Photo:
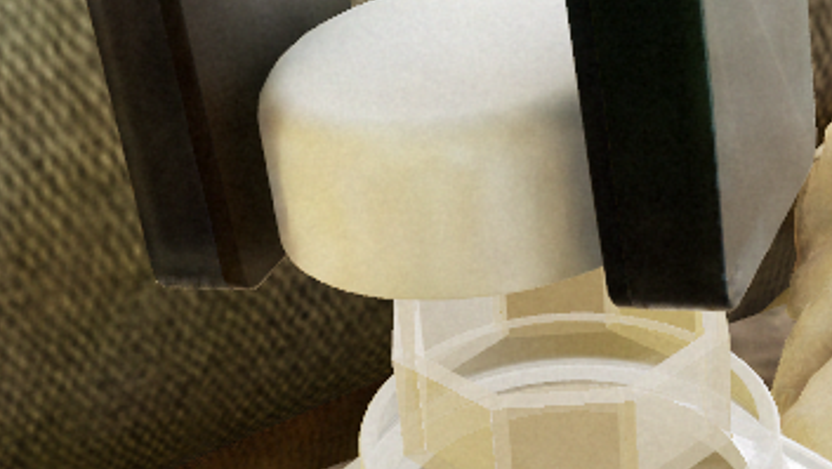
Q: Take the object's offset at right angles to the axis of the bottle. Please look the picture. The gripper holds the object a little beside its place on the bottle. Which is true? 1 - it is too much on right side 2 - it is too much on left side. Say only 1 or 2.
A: 2

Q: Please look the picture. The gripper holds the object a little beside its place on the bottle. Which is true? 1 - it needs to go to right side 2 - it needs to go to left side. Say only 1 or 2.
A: 1

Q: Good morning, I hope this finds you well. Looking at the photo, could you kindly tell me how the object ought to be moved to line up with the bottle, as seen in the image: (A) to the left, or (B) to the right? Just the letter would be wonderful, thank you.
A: B

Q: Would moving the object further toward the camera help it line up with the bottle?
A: Yes

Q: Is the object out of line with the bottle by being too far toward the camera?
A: No

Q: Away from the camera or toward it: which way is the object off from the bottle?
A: away

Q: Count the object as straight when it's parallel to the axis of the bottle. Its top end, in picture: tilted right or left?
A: left

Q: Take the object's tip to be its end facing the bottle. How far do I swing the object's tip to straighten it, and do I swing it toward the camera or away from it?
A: 5°, away from the camera

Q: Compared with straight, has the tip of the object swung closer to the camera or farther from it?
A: closer
